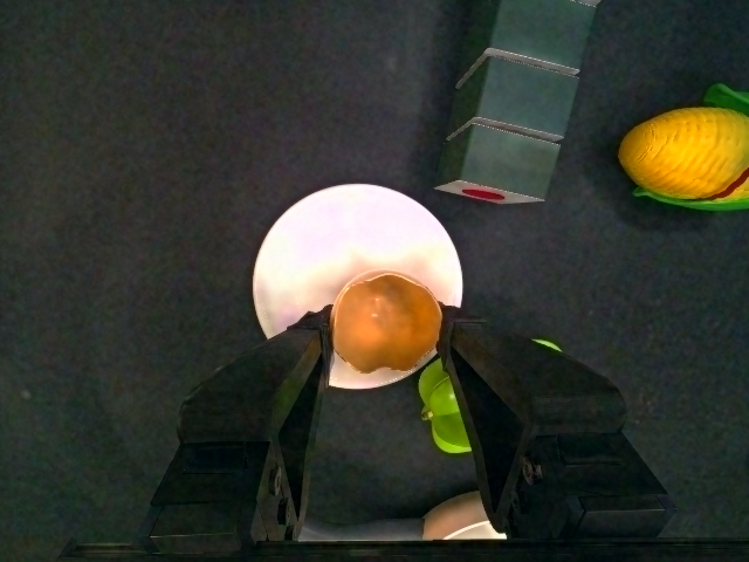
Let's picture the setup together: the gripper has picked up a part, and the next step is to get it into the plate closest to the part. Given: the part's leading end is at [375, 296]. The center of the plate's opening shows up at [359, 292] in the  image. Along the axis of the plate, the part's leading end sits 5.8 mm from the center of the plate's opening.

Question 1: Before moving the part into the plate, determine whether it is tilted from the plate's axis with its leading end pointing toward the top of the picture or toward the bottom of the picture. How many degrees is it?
up, 10.8°

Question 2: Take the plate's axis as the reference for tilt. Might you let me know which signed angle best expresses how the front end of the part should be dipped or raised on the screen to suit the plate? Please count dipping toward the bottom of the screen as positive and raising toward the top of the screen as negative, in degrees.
+10.8°

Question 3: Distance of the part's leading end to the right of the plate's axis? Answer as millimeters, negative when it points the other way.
+7.3

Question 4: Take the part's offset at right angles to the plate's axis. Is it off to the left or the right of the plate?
right

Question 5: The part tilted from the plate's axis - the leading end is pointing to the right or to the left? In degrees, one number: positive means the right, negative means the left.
-4.3

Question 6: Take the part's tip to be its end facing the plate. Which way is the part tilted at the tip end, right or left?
Left

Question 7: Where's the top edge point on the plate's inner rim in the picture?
[358, 195]

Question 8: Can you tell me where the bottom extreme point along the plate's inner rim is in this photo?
[359, 379]

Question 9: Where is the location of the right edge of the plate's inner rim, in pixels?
[451, 290]

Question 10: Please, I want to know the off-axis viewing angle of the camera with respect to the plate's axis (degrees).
13.1°

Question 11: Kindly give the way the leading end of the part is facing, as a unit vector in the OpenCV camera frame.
[-0.16, -0.37, 0.92]

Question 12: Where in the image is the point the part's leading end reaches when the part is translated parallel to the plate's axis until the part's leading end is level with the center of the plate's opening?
[374, 294]

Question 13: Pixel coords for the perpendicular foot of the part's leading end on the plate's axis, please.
[359, 295]
